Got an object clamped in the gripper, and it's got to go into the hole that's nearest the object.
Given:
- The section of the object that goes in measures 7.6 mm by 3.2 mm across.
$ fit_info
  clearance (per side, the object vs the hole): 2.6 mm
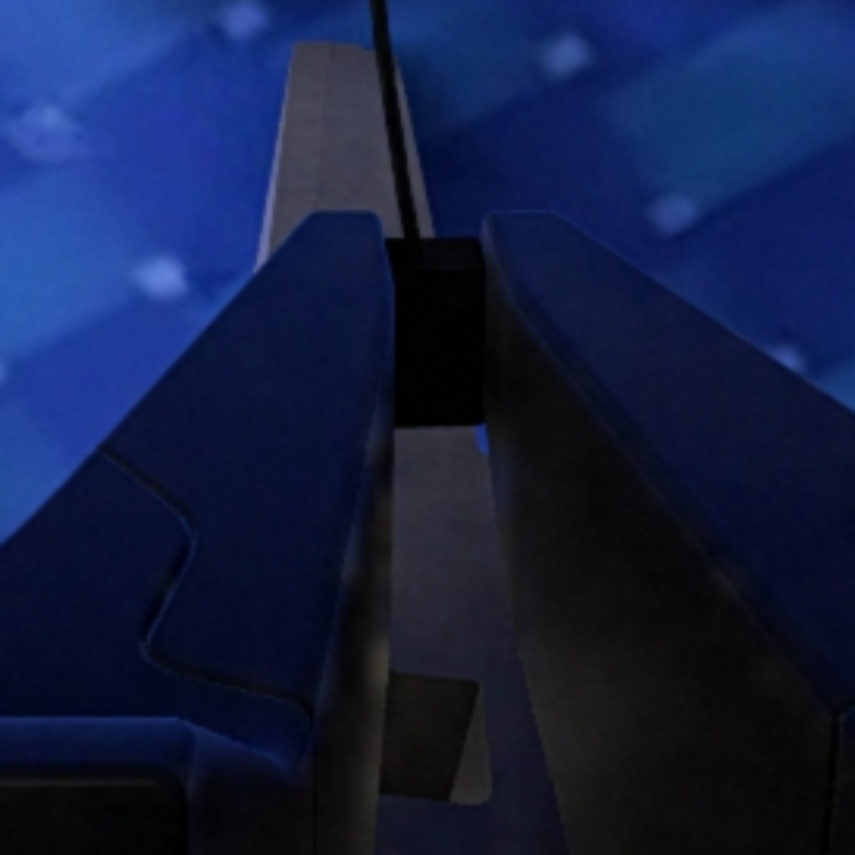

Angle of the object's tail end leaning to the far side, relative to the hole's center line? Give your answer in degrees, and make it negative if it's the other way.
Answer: +3
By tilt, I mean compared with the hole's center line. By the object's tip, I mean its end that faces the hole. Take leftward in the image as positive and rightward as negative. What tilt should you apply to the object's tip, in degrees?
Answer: 10°
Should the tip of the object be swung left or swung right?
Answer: It should be swung left.
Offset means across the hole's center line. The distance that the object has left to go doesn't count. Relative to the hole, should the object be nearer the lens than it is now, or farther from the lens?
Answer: Nearer
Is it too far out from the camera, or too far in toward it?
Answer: Too far out from the camera, 8.6 mm.
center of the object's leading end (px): x=429, y=414
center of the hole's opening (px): x=378, y=729
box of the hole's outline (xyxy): [268, 660, 491, 804]
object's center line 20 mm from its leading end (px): x=435, y=110
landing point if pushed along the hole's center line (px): x=384, y=611
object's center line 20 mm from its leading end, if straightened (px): x=493, y=131
